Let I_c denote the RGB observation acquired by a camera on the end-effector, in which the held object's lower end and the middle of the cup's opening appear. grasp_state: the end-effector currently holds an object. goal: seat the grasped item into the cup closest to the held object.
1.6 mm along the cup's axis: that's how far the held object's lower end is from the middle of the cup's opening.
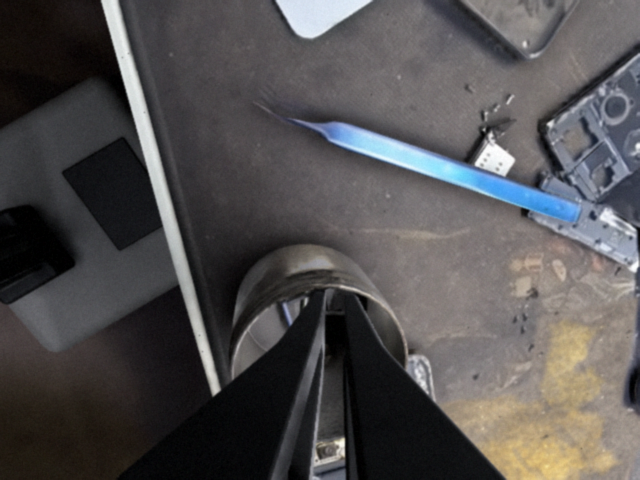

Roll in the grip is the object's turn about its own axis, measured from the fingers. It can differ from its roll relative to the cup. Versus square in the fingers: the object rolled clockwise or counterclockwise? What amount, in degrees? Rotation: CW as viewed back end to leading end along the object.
0°
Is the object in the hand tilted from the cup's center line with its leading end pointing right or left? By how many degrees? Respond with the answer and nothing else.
Right, 4°
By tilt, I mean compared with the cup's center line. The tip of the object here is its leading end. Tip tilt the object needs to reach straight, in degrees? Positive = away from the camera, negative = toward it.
-15°
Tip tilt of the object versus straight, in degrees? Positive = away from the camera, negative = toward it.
+15°
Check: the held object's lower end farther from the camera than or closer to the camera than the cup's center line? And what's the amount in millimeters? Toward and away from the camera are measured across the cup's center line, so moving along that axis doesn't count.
Closer, 13 mm
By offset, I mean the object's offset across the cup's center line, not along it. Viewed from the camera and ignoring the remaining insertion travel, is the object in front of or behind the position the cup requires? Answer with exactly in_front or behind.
in_front
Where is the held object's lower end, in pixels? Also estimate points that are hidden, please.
[334, 325]
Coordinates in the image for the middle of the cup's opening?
[321, 368]
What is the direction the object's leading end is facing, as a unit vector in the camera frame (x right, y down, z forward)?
[0.02, 0.02, 1.00]
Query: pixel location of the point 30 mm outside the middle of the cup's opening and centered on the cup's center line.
[338, 430]
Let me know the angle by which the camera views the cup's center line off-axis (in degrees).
31°
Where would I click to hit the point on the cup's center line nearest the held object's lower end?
[322, 370]
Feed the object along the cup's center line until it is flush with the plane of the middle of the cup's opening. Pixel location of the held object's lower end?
[333, 323]
